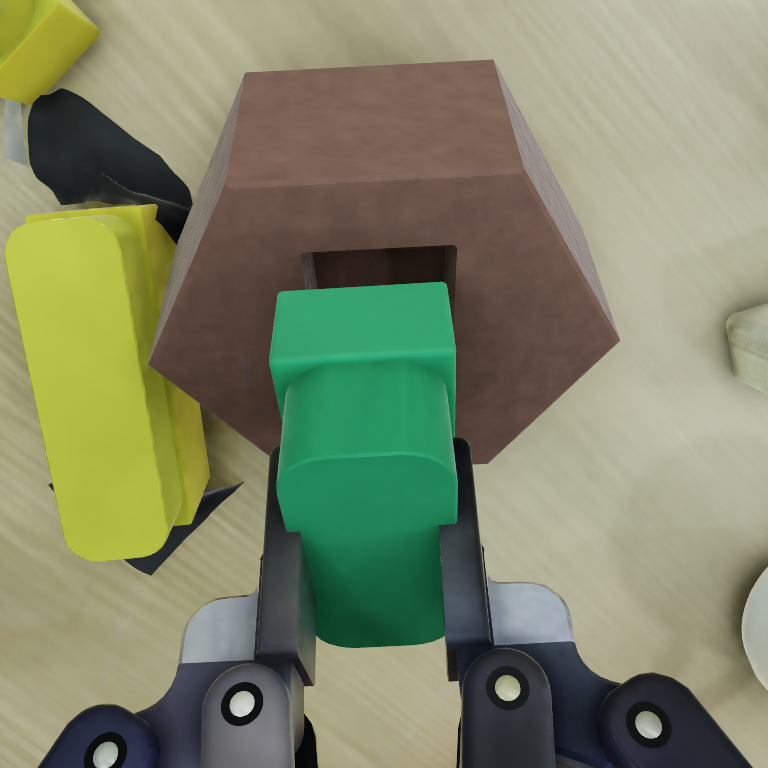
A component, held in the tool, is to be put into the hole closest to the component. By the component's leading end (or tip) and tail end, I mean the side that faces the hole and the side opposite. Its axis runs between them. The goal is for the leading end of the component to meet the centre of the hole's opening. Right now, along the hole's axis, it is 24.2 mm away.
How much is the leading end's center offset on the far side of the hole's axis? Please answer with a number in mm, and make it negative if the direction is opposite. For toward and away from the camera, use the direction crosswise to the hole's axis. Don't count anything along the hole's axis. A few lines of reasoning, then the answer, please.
Leading end at [373, 406], hole at [383, 354]
Gap along the axis ≈ 24.2 mm
Pushed straight in, it lands at [370, 326]
Its miss has a component of 28.9 px closer to the camera
Scale that way ≈ 2.94 px/mm
Offset = 28.9 / 2.94 = 9.8 mm
Final answer: -9.8
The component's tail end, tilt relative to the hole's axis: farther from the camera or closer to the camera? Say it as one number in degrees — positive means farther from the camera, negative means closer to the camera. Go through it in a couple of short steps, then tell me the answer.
If it were straight, the component would be seen about 51° from end-on
It's seen about 46° from end-on
Its tail end leans 51 - 46 = 5° closer to the camera, so its leading end points farther from the camera
Final answer: -5
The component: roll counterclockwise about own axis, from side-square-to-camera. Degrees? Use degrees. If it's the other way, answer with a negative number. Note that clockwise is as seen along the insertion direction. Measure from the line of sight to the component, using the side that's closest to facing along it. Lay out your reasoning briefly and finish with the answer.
Across its leading end, its midline runs from [299, 410] to [446, 402]
Square to the camera, that would run from [299, 407] to [446, 405]
So it's rolled about 3° counterclockwise
Final answer: 3
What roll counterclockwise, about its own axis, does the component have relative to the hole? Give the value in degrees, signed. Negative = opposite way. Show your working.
Across its leading end, its midline runs from [299, 410] to [446, 402]
Matched to the hole, that would run from [299, 409] to [446, 403]
So it's rolled about 1° counterclockwise
Final answer: 1
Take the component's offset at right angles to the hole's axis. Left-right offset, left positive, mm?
2.9 mm
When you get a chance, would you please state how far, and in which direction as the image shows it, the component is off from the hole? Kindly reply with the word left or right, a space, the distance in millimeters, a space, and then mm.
left 2.9 mm
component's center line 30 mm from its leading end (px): [375, 524]
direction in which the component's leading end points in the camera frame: [-0.02, -0.70, 0.72]
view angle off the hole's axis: 47°
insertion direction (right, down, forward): [-0.04, -0.76, 0.65]
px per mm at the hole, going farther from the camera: 2.8
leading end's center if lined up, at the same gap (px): [387, 434]
